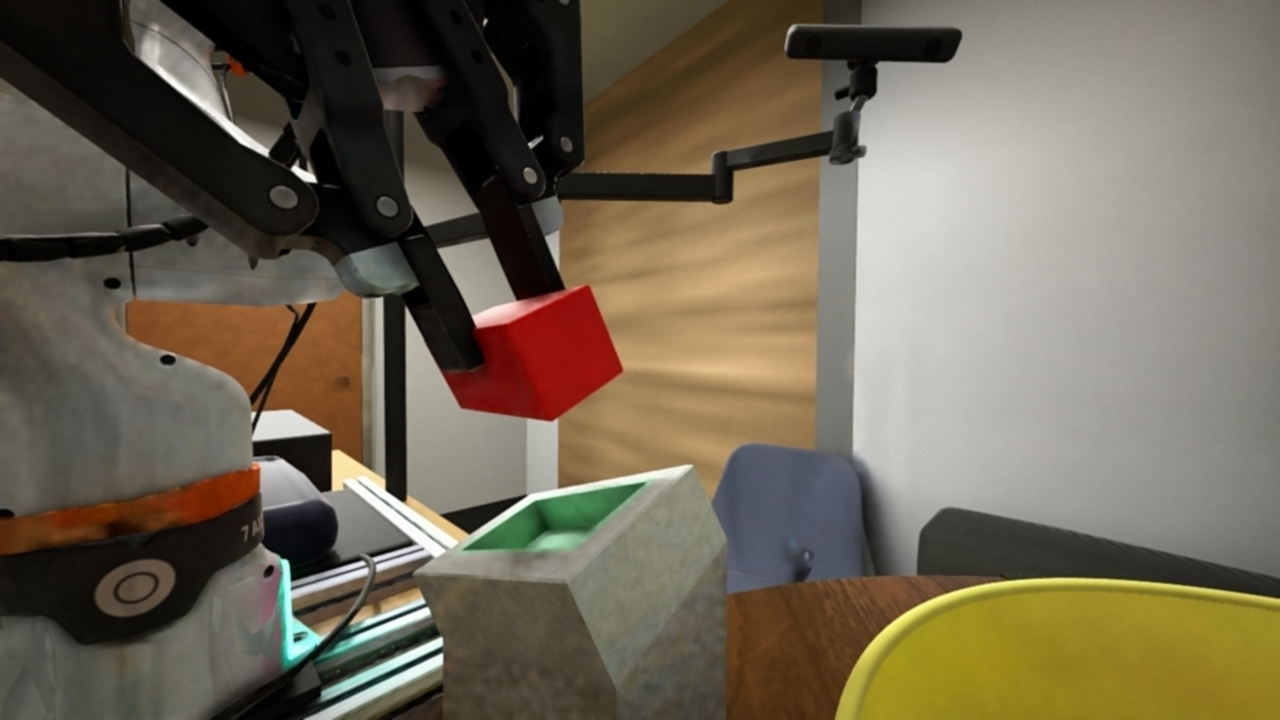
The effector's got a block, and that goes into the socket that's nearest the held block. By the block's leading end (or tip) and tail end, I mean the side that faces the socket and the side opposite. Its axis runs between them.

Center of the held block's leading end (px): (536, 392)
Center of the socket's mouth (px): (548, 518)
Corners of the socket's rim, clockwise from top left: (460, 550), (534, 500), (648, 481), (571, 546)
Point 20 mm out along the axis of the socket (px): (521, 459)
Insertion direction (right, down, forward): [0.41, 0.91, 0.02]
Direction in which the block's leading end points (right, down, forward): [0.34, 0.89, 0.30]
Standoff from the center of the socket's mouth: 36.7 mm
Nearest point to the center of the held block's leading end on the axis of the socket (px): (498, 409)
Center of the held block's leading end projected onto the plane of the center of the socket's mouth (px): (582, 493)

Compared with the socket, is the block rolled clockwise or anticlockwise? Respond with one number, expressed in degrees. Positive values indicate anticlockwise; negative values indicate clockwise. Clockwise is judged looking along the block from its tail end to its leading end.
-8.6

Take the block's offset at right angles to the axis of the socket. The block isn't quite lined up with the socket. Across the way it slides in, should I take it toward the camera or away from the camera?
toward

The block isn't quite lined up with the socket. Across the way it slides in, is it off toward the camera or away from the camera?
away

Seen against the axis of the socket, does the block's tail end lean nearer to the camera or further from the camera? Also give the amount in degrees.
Nearer, 16.6°

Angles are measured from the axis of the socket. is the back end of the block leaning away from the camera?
no

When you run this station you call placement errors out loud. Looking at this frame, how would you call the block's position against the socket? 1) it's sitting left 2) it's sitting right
2

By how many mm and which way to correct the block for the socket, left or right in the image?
12.6 mm left
